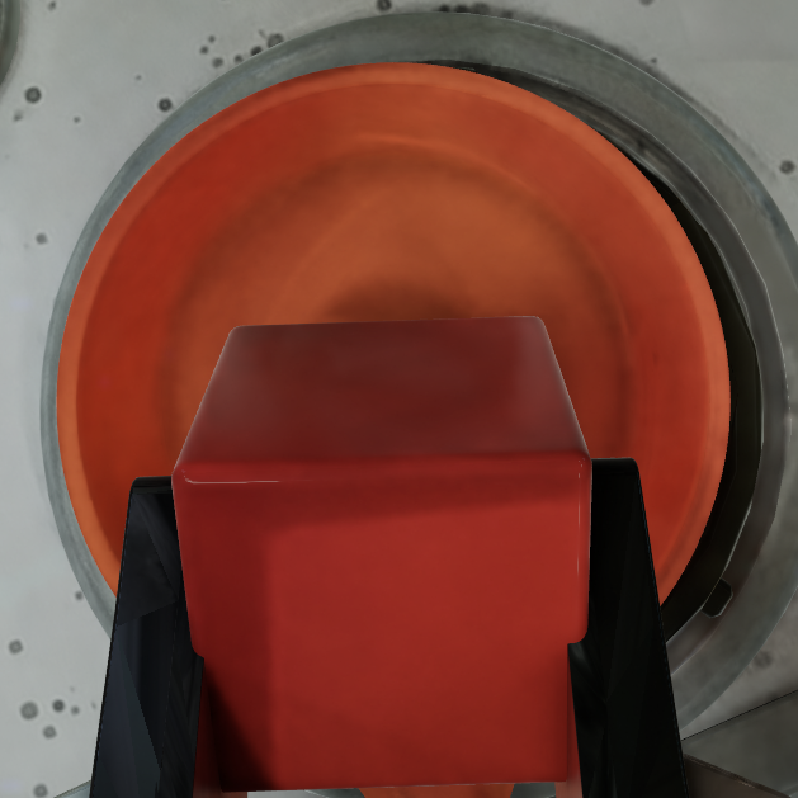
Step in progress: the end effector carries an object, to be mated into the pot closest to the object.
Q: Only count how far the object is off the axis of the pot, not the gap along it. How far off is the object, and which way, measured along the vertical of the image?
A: 3.5 mm toward the bottom
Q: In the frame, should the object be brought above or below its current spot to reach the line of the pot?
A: Above
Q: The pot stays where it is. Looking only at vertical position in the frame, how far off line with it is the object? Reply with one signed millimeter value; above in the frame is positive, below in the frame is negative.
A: -3.5 mm
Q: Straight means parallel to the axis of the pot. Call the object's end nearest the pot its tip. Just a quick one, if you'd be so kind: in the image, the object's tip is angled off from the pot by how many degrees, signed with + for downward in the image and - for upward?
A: -22°
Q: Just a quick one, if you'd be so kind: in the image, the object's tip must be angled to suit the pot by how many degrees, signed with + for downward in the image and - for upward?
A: +22°
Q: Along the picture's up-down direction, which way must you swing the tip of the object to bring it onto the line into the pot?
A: Downward
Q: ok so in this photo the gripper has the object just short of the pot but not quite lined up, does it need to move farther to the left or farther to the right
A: farther to the left
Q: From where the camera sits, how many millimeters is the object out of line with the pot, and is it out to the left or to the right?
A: 0.9 mm, to the right
